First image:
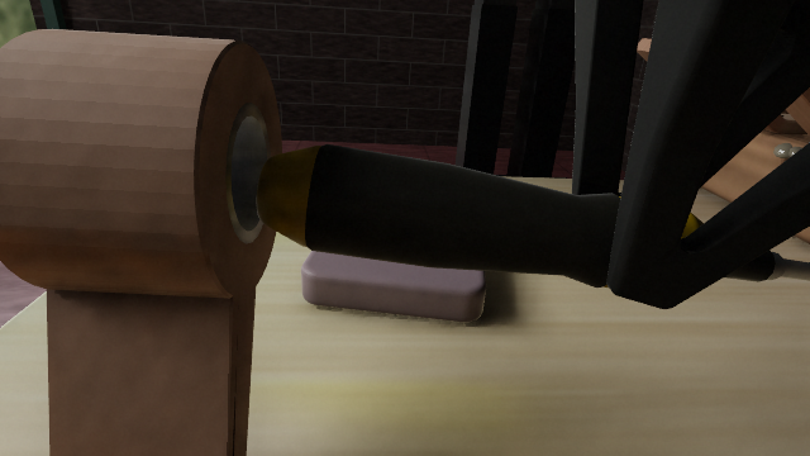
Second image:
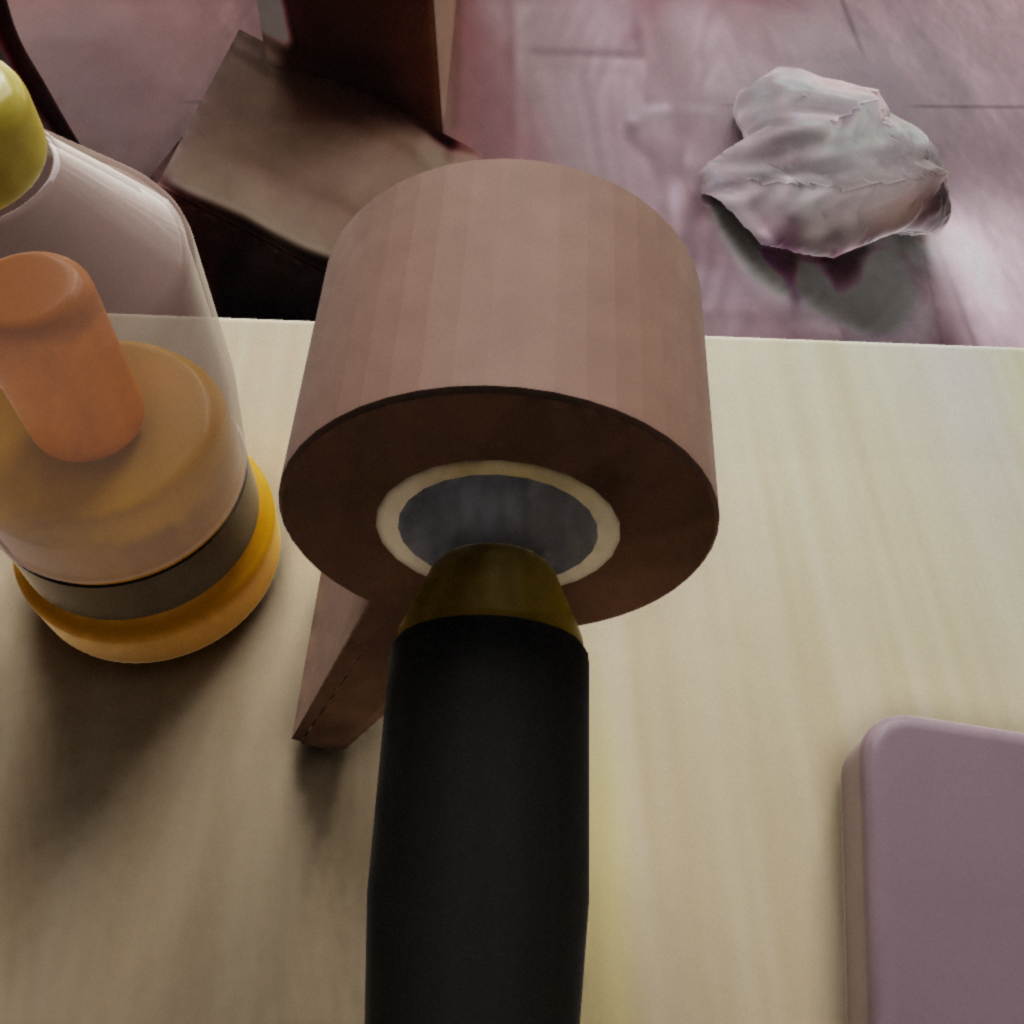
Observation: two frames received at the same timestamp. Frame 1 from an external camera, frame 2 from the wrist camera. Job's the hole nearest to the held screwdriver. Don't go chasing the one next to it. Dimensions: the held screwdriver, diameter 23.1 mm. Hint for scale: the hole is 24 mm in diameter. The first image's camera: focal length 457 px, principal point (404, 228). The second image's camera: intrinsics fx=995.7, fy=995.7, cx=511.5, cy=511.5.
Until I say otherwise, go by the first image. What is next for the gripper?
Swing the held screwdriver's rear end 6° up in the image and 3° toward the camera, pivoting on its leading end. Shift the held screwdriver 3 mm up in the image and 1 mm toward the camera. Then slide it straight in.
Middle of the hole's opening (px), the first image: (251, 174)
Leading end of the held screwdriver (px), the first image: (259, 188)
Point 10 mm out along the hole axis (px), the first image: (299, 176)
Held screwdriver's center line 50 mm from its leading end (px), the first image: (486, 223)
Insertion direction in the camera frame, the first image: [-1.00, -0.05, -0.02]
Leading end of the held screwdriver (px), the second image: (494, 556)
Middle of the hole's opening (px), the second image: (497, 533)
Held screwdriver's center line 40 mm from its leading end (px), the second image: (477, 906)
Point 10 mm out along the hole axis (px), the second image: (493, 606)
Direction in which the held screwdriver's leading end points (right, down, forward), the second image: [0.04, -0.89, 0.45]
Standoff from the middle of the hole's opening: 2 mm
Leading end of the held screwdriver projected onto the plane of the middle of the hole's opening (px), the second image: (494, 545)
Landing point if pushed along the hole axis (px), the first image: (252, 187)
